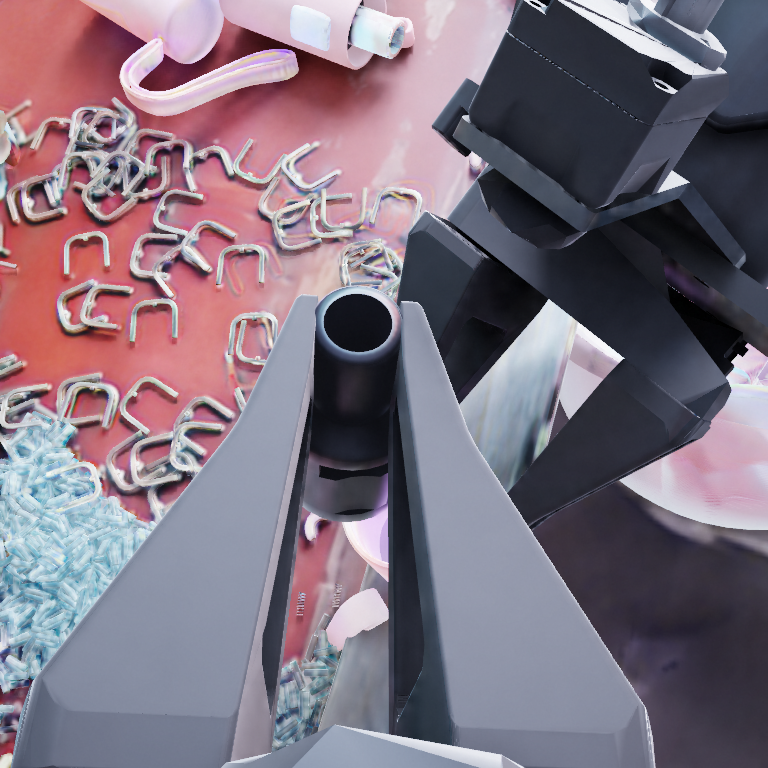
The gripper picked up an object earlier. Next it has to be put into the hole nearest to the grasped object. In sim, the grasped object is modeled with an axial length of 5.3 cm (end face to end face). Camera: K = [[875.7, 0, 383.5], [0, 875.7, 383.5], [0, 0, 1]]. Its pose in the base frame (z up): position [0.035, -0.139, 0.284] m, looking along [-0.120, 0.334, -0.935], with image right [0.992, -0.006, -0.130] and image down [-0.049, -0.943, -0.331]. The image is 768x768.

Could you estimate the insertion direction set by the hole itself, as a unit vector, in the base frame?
[0.00, 0.00, -1.00]
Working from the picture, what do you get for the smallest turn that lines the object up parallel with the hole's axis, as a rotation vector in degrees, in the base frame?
[9, -12, 0]
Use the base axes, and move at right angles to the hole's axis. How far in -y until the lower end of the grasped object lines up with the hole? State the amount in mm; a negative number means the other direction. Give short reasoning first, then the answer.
Move right ≈ 8.4 mm, along [1.00, -0.01, 0.00]
Move down in the image ≈ 3.0 mm, along [-0.01, -1.00, 0.00]
y: 8.4 × -0.01 + 3.0 × -1.0 = -3.1 mm
Answer: +3.1
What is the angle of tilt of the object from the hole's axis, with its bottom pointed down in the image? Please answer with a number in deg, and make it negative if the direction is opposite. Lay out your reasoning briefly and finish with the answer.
Bottom at (346, 459)
50 mm back along its center line: (357, 331)
If it were straight, that would be at (290, 377)
The difference has a component of 46.1 px up in the image
At about 6.1 px/mm, that's 46.1 / 6.1 = 7.6 mm
Its top leans asin(7.6 / 50) = 9° that way, so its bottom points down in the image
Answer: +9
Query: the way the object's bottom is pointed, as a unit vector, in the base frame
[-0.20, -0.15, -0.97]
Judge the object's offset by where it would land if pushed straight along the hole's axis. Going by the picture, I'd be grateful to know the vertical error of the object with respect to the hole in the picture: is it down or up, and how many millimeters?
Up, 3.0 mm
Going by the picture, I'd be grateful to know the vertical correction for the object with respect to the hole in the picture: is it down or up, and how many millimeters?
Down, 3.0 mm
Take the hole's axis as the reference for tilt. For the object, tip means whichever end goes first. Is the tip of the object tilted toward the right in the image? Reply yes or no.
no
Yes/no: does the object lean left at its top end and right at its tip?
no
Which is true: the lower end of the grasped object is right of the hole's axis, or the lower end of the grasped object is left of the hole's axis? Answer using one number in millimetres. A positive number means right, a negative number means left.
-8.4
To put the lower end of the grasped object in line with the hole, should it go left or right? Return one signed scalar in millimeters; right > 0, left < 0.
+8.4
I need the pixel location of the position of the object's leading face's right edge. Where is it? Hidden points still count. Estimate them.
(413, 462)
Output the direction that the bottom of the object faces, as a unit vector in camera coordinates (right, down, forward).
[-0.07, 0.47, 0.88]
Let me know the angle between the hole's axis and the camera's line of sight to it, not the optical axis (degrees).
13°
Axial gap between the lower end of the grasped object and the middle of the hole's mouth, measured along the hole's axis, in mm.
Unclear when looking along the axis: probably 23 to 45 mm. A side view would settle it.
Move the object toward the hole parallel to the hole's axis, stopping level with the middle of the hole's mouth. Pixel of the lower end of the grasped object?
(369, 493)
